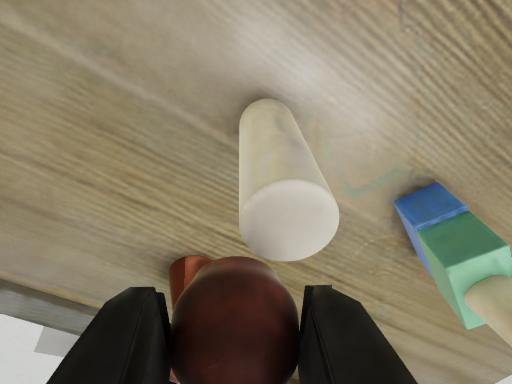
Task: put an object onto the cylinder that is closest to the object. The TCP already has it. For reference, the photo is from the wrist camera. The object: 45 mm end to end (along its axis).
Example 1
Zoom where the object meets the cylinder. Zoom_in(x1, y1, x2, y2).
zoom_in(100, 84, 400, 384)
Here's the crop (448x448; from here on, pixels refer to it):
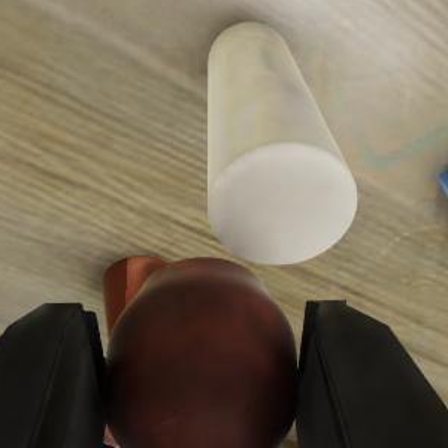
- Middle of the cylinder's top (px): (283, 211)
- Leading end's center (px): (203, 305)
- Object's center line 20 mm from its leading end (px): (201, 407)
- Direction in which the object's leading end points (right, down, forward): [-0.04, -0.52, 0.85]
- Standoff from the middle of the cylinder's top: 8.8 mm
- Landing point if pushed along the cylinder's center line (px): (203, 272)
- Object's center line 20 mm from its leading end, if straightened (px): (201, 406)
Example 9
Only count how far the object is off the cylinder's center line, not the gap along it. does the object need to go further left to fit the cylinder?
no
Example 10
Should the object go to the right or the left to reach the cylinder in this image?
The right
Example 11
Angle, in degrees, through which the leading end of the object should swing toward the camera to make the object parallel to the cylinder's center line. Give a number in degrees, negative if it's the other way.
-1
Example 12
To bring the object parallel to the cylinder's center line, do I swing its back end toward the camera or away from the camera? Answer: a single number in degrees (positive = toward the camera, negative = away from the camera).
1
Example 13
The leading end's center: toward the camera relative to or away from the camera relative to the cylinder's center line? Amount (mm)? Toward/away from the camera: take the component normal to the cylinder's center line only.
Away, 14.1 mm
